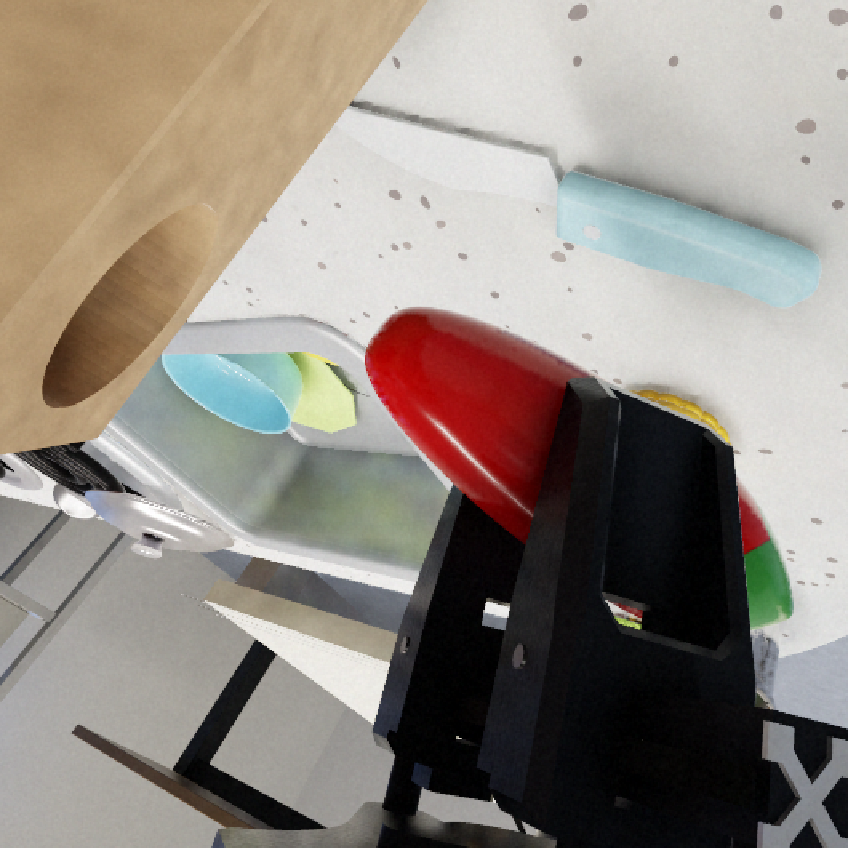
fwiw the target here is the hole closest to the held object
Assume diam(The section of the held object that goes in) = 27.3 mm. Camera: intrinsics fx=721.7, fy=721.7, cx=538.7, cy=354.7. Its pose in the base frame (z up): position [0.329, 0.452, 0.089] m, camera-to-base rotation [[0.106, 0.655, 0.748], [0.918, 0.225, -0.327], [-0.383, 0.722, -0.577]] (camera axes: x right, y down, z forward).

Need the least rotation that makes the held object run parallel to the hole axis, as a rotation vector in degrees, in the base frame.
[2, -1, 6]

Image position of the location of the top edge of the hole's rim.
(213, 208)

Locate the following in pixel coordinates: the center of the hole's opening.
(138, 305)

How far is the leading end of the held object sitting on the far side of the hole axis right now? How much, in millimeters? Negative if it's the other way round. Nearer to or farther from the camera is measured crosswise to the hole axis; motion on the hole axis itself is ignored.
10.4

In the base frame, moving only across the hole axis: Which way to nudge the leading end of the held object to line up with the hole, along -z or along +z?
+z

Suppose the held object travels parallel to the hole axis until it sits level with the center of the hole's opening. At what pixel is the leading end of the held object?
(226, 229)

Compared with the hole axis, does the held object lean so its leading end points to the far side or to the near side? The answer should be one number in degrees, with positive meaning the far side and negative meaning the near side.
-7

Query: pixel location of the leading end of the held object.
(377, 329)

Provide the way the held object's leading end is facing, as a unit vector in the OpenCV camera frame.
[-0.78, -0.57, -0.27]

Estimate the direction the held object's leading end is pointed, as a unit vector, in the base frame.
[-0.66, -0.75, 0.04]

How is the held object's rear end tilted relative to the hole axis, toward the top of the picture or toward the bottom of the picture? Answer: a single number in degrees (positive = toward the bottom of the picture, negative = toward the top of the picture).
1

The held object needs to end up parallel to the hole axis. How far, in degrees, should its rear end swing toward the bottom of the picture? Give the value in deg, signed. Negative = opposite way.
-1

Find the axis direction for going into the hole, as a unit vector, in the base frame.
[-0.57, -0.82, 0.00]

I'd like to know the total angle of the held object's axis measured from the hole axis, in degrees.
7 deg
